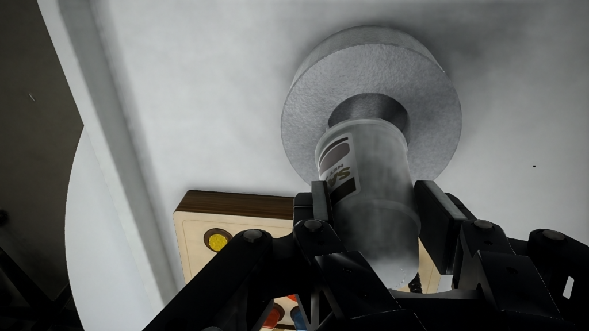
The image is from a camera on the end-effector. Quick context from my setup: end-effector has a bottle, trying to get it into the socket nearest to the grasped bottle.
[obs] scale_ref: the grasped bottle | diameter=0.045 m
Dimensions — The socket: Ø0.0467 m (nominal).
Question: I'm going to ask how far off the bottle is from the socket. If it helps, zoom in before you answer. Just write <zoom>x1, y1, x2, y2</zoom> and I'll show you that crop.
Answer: <zoom>250, 0, 580, 330</zoom>
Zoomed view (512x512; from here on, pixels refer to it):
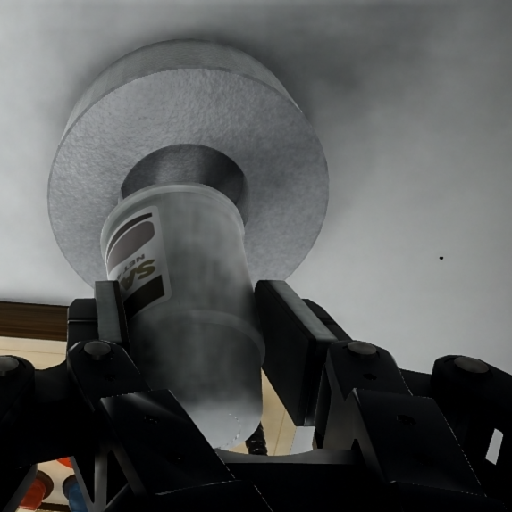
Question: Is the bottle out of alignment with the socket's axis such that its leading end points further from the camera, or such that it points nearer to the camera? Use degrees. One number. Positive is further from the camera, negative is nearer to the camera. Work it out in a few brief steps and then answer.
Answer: If it were straight, the bottle would be seen about 28° from end-on
It's seen about 40° from end-on
Its rear end leans 40 - 28 = 12° further from the camera, so its leading end points nearer to the camera
Answer: -12
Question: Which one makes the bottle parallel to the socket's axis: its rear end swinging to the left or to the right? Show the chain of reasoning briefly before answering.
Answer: Leading end at [171, 238]
50 mm back along its center line: [193, 362]
If it were straight, that would be at [176, 333]
The difference has a component of 15.0 px to the right
At about 4.02 px/mm, that's 15.0 / 4.02 = 3.7 mm
Its rear end leans asin(3.7 / 50) = 4° that way, so its leading end points to the left
Answer: Left
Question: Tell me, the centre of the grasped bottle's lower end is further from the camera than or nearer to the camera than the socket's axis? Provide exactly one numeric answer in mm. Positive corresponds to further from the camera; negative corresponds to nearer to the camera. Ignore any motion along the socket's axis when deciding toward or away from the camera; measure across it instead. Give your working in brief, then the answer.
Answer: Leading end at [171, 238], socket at [183, 206]
Gap along the axis ≈ 26.9 mm
Pushed straight in, it lands at [169, 203]
Its miss has a component of 4.2 px nearer to the camera
Scale that way ≈ 2.54 px/mm
Offset = 4.2 / 2.54 = 1.7 mm
Answer: -1.7
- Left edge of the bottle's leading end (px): [101, 248]
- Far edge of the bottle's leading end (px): [174, 288]
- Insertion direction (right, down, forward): [0.12, -0.50, 0.86]
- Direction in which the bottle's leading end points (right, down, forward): [0.01, -0.66, 0.75]
